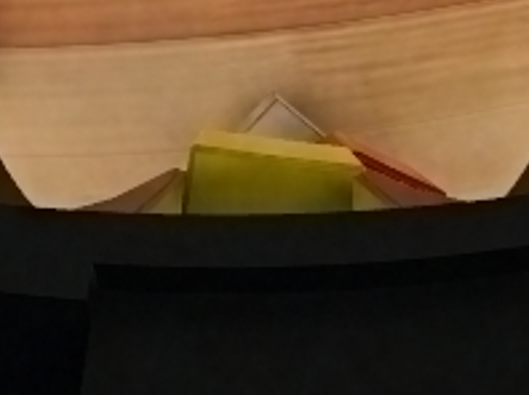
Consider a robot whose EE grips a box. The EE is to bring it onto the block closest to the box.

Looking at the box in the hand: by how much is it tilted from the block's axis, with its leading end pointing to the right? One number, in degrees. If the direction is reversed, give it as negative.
1
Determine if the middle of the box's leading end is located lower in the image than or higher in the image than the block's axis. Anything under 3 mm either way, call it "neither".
higher
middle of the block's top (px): (356, 250)
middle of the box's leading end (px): (265, 209)
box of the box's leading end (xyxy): [180, 127, 350, 287]
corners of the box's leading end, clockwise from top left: (202, 127), (350, 146), (328, 287), (180, 268)
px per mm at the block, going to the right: 5.1
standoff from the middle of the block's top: 3.6 mm
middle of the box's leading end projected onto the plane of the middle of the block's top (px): (264, 206)
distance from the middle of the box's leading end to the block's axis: 20.4 mm
